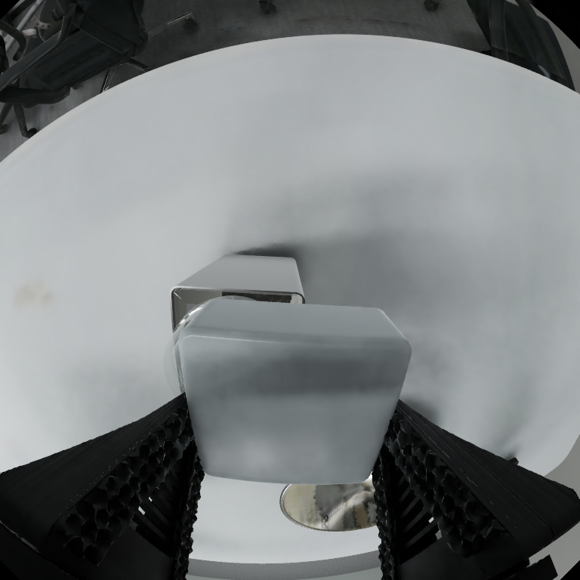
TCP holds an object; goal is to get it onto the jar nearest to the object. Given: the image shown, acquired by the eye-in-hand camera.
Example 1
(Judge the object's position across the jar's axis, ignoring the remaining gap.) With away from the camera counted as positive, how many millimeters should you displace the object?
6.5 mm

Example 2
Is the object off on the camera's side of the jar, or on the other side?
the camera's side

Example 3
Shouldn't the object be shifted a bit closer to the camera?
No

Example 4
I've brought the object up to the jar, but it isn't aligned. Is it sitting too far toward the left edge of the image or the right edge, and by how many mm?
The right edge, 23.7 mm
